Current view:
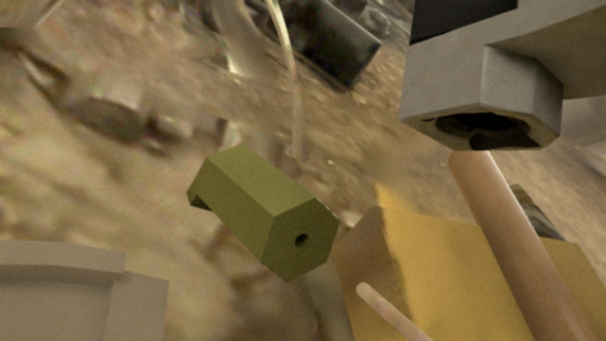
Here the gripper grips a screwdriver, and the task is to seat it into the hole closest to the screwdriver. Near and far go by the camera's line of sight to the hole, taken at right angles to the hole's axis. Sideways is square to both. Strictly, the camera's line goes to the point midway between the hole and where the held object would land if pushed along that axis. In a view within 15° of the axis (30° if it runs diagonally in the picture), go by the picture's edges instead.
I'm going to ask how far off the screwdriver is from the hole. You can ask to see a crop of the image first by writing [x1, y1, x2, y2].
[290, 151, 480, 341]
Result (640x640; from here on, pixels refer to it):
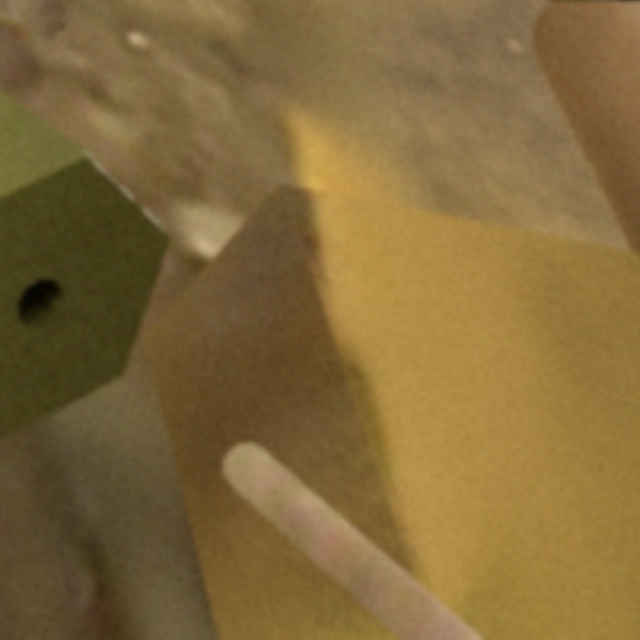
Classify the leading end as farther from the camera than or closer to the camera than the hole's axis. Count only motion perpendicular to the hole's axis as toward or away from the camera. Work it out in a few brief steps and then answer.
Leading end at [231, 454], hole at [40, 303]
Gap along the axis ≈ 22.3 mm
Pushed straight in, it lands at [85, 326]
Its miss has a component of 49.3 px farther from the camera
Scale that way ≈ 7.96 px/mm
Offset = 49.3 / 7.96 = 6.2 mm
So: farther
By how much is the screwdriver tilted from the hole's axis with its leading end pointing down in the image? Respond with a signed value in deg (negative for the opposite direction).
0
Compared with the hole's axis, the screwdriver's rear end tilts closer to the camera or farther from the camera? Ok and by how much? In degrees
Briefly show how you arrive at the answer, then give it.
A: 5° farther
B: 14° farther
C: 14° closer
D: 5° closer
Leading end at [231, 454]
10 mm back along its center line: [314, 526]
If it were straight, that would be at [310, 521]
The difference has a component of 6.3 px farther from the camera
At about 7.84 px/mm, that's 6.3 / 7.84 = 0.8 mm
Its rear end leans asin(0.8 / 10) = 5° that way, so its leading end points closer to the camera
So: A
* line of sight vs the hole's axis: 43°
